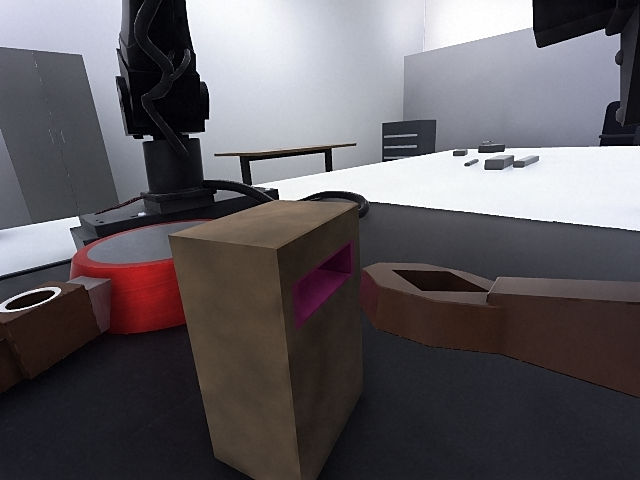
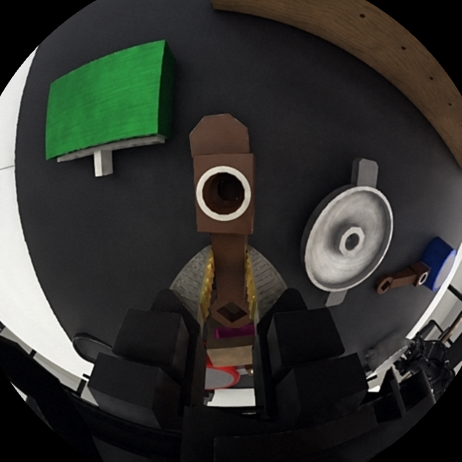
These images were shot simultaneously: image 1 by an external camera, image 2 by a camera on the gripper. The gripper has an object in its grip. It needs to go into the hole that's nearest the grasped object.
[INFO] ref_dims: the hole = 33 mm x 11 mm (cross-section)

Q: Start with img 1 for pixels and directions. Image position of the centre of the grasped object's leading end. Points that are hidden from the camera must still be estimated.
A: (368, 282)
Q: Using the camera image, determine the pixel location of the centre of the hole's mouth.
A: (329, 277)
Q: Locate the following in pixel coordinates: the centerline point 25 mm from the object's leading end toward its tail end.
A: (464, 307)
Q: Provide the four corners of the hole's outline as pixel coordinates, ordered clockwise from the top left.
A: (297, 283), (350, 242), (351, 273), (301, 322)
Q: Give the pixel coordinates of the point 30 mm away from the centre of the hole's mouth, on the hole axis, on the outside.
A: (436, 295)
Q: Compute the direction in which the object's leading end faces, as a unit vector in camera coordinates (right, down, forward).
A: [-0.82, -0.16, 0.55]
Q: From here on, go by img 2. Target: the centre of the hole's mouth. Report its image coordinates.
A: (235, 331)
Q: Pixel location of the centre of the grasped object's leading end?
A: (232, 323)
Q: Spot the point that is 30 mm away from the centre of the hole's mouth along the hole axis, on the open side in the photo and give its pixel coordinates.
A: (230, 308)
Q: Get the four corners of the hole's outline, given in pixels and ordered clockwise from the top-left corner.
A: (216, 328), (253, 324), (255, 333), (216, 338)
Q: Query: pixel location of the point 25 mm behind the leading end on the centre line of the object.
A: (232, 301)
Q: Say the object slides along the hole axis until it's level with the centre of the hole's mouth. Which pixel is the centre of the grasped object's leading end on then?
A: (234, 331)
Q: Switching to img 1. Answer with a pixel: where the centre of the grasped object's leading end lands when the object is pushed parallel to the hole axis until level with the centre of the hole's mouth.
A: (330, 276)
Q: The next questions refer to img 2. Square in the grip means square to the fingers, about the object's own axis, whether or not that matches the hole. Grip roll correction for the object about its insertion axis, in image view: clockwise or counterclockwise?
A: counterclockwise
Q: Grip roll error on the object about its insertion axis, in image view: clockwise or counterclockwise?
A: clockwise
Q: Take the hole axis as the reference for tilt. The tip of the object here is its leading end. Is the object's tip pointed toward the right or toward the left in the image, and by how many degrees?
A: Toward the left, 7°
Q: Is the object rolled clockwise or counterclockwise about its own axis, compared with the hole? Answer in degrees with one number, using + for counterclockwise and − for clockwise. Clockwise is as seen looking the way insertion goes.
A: -11
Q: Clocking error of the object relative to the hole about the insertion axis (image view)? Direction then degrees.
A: CW 11 deg
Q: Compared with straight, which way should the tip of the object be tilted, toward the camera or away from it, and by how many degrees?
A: Away from the camera, 2°
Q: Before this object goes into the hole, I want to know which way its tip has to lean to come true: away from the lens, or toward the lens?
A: Away from the lens
